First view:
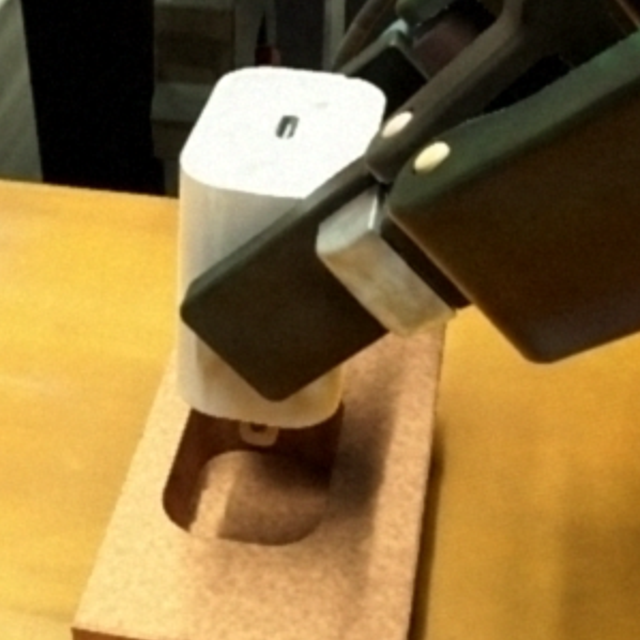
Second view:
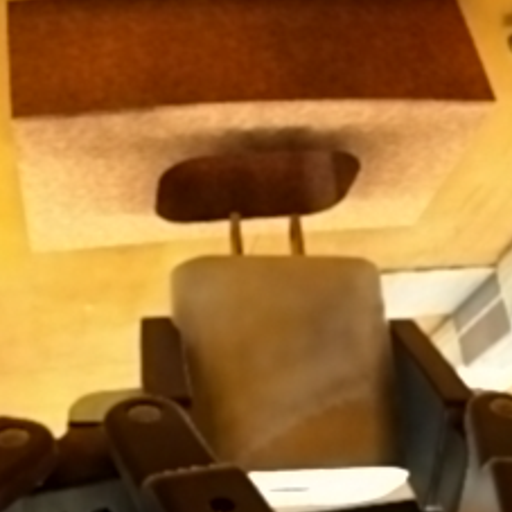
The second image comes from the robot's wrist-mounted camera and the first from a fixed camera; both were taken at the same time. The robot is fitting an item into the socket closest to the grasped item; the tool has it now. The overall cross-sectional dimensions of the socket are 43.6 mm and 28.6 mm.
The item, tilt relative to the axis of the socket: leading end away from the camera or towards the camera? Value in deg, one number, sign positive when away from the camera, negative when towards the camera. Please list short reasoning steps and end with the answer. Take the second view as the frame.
Leading end at (263, 217)
50 mm back along its center line: (286, 450)
If it were straight, that would be at (307, 451)
The difference has a component of 3.2 px towards the camera
At about 1.02 px/mm, that's 3.2 / 1.02 = 3.1 mm
Its tail end leans asin(3.1 / 50) = 4° that way, so its leading end points away from the camera
Answer: 4

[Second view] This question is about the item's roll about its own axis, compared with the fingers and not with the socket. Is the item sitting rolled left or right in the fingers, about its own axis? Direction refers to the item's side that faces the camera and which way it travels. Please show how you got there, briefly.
Across its leading end, its midline runs from (230, 217) to (297, 218)
Square in the fingers, that would run from (230, 217) to (297, 217)
So it's rolled about 2° right
Answer: Right

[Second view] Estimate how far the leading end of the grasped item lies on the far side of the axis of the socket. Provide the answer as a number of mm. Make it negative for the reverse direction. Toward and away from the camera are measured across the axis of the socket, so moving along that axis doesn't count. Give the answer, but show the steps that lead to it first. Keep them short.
The second view: leading end at (263, 217), socket at (257, 188)
The first view: leading end at (264, 420), socket at (255, 451)
Let g be the gap along the axis, d the offset away from the second view's camera, and s the offset to the right in the second view
s ≈ 0.2 mm
In the second view it looks 6.2 mm out along the axis: 0.87 g + 0.49 d = 6.2
In the first view it looks 1.5 mm across the axis (right is positive): -1.0 d + 0.09 s = 1.5
Solving: g = 8.0 mm, d = -1.5 mm
Answer: -1.5

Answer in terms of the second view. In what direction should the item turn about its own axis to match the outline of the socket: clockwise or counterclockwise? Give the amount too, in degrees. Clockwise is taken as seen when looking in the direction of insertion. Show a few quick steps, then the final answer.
Across its leading end, its midline runs from (230, 217) to (297, 218)
Matched to the socket, that would run from (230, 217) to (297, 218)
So it's rolled about 0°
Answer: 0°

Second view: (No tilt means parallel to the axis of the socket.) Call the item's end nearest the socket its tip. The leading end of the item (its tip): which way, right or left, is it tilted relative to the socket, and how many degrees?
Right, 4°
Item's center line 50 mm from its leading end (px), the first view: (284, 170)
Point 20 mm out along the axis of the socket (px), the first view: (256, 369)
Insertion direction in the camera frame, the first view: [0.05, 0.76, 0.64]
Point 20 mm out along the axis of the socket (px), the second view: (273, 272)
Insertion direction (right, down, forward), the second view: [-0.13, -0.96, 0.27]
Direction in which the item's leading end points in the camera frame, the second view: [-0.04, -0.95, 0.31]
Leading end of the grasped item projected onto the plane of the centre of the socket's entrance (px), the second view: (257, 185)
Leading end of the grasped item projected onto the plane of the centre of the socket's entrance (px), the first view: (264, 451)

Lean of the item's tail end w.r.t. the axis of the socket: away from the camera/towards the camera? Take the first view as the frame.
Away

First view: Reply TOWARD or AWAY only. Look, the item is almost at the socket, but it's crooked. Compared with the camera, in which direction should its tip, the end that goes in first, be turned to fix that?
AWAY
